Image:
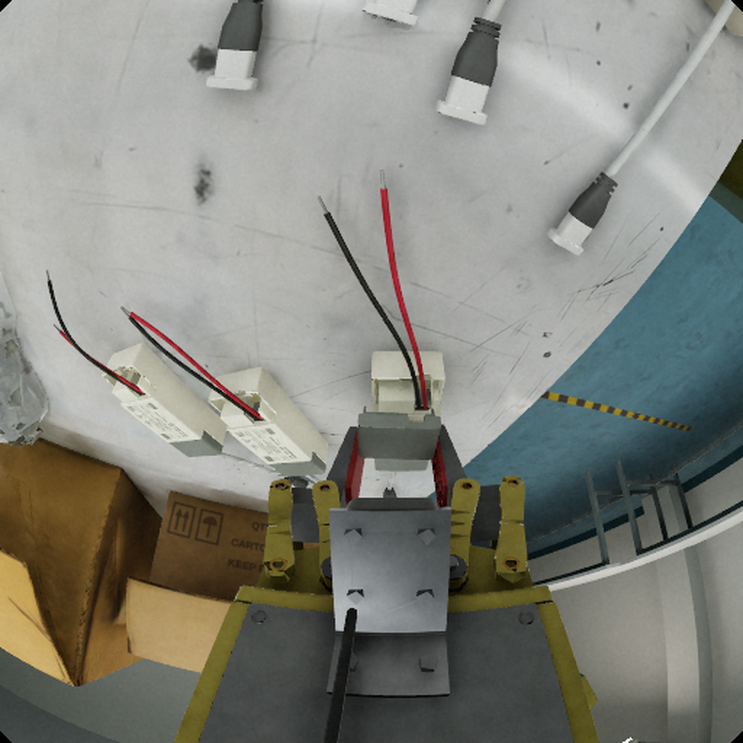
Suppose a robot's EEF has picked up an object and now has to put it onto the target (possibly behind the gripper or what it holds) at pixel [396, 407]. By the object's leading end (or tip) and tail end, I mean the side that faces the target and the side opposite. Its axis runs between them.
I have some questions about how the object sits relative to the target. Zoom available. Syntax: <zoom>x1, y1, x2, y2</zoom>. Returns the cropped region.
<zoom>310, 360, 460, 510</zoom>
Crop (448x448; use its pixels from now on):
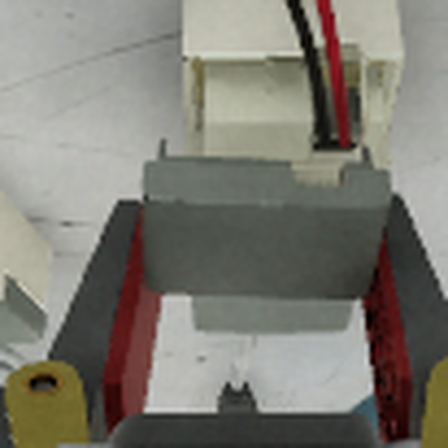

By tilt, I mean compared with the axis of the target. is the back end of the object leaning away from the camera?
no

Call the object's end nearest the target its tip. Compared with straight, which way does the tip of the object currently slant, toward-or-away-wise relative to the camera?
Away from the camera

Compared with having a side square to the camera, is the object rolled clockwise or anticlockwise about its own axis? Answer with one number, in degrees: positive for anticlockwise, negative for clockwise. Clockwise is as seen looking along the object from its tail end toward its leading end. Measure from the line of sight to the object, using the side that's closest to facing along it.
-5

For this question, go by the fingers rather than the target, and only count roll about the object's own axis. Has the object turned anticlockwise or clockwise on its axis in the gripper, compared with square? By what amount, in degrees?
5 degrees clockwise

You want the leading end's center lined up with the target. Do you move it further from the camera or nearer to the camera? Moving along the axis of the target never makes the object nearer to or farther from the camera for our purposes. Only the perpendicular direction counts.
Further

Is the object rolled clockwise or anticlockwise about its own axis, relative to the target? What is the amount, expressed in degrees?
3 degrees clockwise
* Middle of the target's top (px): [256, 142]
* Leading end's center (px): [260, 182]
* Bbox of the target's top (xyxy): [202, 122, 311, 161]
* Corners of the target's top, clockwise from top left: [202, 122], [311, 122], [308, 160], [203, 161]
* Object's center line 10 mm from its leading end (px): [261, 225]
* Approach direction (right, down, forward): [0.03, -0.77, 0.63]
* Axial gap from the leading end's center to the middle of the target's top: 12.4 mm
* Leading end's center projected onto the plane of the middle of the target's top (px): [259, 124]
